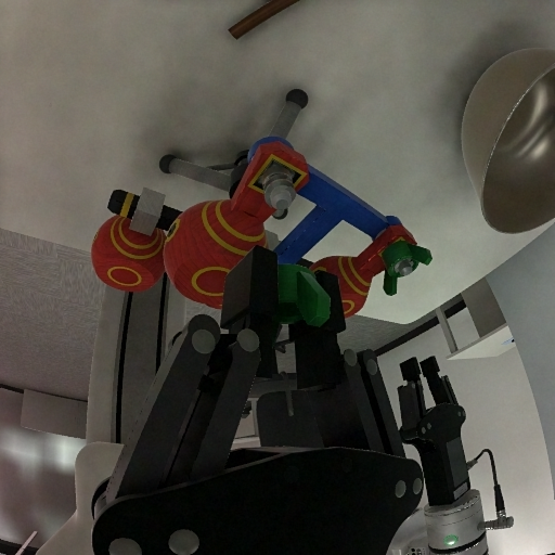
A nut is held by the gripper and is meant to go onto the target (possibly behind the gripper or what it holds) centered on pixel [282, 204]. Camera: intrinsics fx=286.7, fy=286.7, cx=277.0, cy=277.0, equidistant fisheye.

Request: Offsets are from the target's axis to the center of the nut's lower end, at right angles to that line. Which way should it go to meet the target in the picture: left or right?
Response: Right
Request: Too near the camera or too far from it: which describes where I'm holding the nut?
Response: Too far from it.
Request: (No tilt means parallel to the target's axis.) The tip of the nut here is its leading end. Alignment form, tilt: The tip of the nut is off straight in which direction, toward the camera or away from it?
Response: The tip is off straight by 4° toward the camera.
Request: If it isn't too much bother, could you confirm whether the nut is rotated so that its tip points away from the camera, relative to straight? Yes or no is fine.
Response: No
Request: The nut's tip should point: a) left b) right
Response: a
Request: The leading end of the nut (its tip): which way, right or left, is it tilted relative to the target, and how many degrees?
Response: Right, 7°
